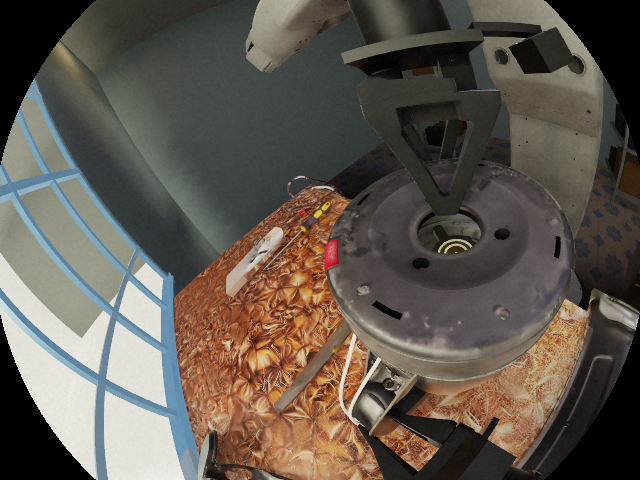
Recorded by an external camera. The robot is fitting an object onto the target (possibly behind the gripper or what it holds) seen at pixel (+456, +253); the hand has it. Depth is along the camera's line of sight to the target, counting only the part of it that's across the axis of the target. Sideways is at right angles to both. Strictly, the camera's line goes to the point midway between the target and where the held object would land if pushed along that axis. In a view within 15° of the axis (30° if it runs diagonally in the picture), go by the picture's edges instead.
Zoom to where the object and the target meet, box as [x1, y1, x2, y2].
[300, 100, 610, 410]
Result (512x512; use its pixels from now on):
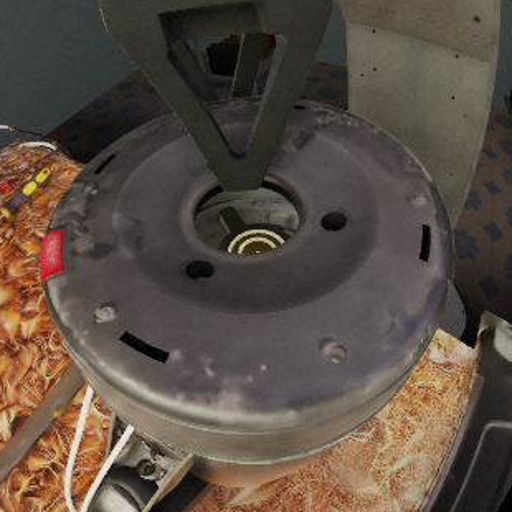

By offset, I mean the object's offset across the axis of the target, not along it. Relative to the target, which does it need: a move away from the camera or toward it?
away

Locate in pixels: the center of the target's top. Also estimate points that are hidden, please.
(258, 254)

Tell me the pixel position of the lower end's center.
(247, 253)

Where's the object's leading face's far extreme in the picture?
(243, 143)

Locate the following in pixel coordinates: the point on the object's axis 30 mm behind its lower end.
(244, 192)

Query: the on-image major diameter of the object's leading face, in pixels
372 px

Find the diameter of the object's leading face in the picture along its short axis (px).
315 px

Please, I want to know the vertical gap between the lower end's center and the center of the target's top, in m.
0.0033 m

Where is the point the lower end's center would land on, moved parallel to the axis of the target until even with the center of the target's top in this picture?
(247, 258)
